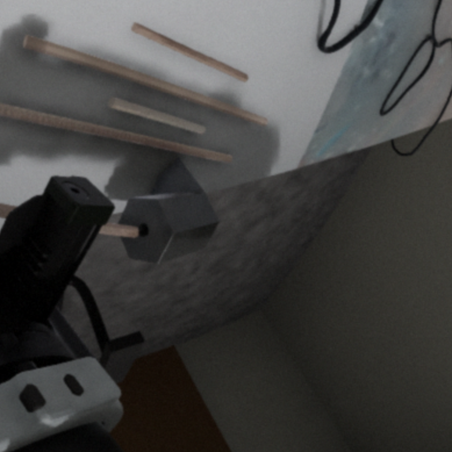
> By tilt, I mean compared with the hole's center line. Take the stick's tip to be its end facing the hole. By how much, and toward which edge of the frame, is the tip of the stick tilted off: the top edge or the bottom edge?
13° toward the bottom edge

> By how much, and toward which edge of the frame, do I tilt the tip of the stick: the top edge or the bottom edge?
13° toward the top edge
